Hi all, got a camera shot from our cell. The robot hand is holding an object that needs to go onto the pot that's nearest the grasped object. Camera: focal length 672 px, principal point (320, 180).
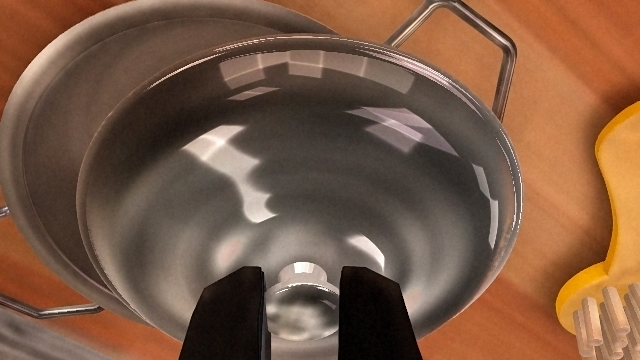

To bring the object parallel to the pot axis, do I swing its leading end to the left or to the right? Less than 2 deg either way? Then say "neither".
neither

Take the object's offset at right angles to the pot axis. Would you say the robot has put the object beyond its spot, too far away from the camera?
No

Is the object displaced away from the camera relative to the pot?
No

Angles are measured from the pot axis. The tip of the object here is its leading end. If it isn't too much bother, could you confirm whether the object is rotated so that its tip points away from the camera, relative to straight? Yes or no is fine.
No
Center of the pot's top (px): (217, 198)
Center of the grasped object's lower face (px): (302, 230)
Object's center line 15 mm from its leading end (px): (304, 284)
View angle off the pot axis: 38 deg
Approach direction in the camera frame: [-0.03, -0.59, 0.80]
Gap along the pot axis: 12.8 mm
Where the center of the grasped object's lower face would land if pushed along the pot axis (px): (302, 193)
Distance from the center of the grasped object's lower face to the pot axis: 19.3 mm
